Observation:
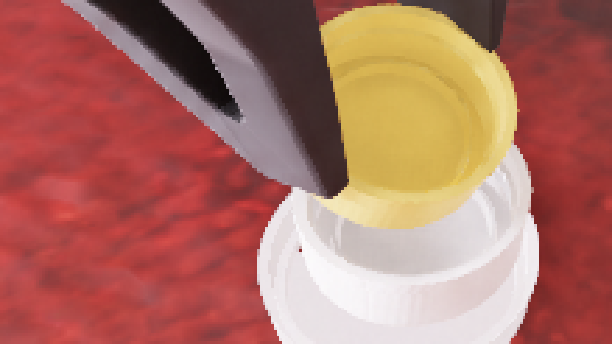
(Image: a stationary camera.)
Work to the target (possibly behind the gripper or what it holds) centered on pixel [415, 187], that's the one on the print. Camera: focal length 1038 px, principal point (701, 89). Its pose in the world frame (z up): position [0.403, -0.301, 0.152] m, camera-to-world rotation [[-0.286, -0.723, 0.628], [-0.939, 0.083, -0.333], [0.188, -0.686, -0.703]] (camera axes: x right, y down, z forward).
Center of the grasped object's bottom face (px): (390, 139)
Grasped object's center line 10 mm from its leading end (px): (403, 108)
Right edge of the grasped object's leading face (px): (488, 144)
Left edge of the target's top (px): (291, 192)
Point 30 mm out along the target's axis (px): (414, 45)
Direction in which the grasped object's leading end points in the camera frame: [-0.41, 0.48, 0.77]
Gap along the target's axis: 4.2 mm
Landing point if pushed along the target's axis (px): (391, 157)
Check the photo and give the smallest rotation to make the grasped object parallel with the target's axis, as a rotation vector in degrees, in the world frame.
[-10, 15, 0]
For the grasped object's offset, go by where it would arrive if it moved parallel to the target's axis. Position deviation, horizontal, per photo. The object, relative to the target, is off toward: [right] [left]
Left
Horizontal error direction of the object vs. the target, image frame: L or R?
L
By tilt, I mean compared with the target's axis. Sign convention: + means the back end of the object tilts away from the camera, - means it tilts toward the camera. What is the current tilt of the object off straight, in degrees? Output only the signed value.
-14
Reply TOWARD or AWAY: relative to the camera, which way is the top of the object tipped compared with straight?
TOWARD
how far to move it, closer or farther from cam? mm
closer, 6.0 mm
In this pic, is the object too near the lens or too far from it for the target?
Too far
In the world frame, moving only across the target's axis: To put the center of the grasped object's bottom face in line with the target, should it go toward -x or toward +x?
-x
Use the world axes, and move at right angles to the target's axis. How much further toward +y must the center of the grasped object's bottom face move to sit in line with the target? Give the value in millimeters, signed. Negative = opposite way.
-2.9
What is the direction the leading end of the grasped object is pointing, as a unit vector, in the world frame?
[0.26, 0.17, -0.95]
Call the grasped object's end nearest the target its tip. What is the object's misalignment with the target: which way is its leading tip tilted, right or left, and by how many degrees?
Left, 11 degrees
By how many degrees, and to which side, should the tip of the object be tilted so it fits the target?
11° to the right
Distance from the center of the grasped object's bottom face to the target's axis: 6.9 mm
